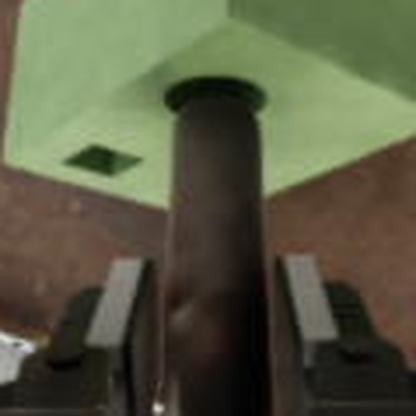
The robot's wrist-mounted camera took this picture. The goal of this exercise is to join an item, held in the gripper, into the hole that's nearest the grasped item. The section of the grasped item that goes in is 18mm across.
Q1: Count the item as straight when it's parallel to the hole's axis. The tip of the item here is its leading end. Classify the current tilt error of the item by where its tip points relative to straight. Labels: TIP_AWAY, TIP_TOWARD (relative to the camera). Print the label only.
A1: TIP_AWAY

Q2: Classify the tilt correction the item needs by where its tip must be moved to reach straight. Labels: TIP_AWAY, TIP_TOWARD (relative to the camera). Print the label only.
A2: TIP_TOWARD

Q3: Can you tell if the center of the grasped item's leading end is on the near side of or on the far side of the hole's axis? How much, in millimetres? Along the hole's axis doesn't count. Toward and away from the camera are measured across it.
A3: Far side, 3 mm

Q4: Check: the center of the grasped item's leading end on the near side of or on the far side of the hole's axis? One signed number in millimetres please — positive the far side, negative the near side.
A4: 3
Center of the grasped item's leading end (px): (216, 118)
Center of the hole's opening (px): (215, 100)
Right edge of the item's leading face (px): (257, 118)
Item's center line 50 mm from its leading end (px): (216, 349)
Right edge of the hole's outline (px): (267, 100)
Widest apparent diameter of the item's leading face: 81 px
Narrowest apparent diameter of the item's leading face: 49 px
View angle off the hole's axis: 64°
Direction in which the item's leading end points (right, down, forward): [-0.02, -0.79, 0.62]
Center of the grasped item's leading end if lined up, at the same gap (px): (215, 111)
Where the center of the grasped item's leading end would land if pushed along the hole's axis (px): (216, 107)
